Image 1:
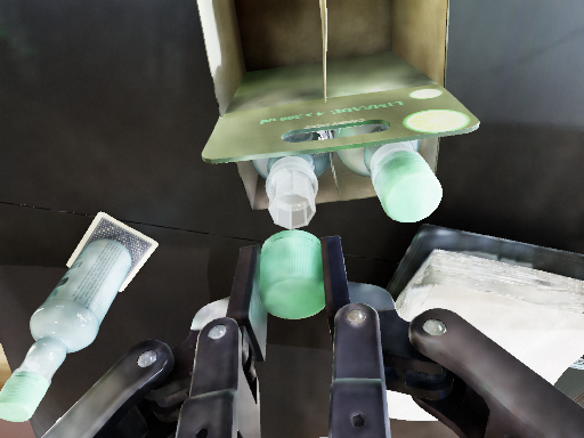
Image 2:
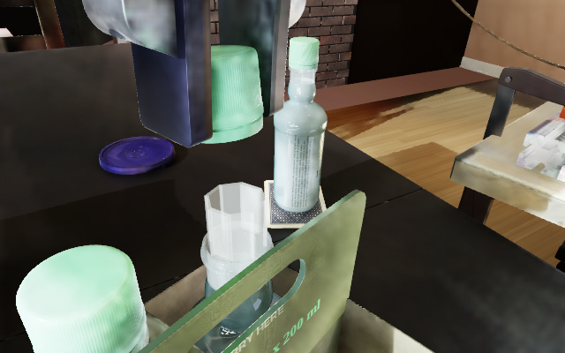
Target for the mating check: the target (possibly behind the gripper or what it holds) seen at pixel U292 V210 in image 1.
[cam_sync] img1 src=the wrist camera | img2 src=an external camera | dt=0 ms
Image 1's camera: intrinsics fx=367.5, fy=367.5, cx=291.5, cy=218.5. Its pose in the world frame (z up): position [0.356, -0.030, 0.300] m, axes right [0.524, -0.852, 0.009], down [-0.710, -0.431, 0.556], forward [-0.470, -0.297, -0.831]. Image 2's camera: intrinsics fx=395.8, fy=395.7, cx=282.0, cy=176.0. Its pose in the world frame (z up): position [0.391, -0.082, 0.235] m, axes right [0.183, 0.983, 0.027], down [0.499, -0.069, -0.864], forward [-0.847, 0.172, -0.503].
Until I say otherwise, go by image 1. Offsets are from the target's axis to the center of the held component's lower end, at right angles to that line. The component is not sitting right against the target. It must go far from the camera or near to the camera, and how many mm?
Near to the camera, by 5.6 mm.

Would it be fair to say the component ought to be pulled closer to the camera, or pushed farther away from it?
pulled

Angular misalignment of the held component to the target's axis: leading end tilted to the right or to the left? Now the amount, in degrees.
1° left

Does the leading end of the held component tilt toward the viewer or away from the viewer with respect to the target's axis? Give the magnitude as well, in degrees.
6° toward

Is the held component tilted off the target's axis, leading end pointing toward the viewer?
Yes
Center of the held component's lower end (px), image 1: (292, 253)
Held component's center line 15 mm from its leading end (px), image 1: (293, 282)
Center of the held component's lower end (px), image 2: (222, 128)
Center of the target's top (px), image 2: (235, 198)
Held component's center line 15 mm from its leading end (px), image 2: (215, 78)
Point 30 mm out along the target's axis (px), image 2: (232, 110)
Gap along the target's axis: 22.5 mm
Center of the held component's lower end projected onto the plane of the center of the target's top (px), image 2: (225, 191)
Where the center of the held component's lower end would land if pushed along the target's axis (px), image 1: (292, 221)
